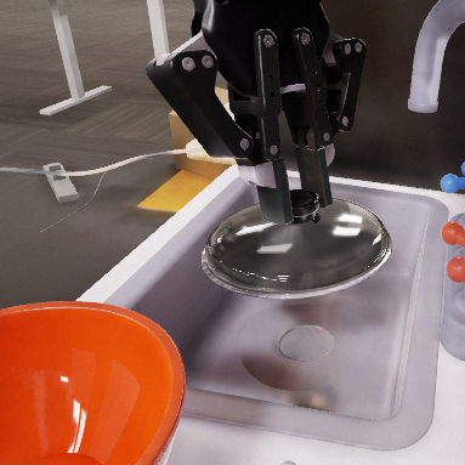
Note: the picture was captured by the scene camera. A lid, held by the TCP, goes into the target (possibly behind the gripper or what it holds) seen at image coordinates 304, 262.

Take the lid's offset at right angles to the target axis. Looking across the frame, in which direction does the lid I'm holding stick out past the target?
To the left.
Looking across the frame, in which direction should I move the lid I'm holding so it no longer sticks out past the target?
To the right.
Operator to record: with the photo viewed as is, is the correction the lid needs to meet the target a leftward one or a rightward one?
Rightward
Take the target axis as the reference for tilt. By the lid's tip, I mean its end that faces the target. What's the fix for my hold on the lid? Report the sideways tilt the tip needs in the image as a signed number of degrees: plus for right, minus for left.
-4°
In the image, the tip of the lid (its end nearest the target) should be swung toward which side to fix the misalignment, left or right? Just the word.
left
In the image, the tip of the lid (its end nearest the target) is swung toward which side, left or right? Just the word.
right
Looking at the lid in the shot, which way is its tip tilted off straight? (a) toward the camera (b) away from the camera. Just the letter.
a
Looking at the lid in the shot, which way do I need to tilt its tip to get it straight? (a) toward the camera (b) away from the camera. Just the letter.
b
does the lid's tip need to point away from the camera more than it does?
yes
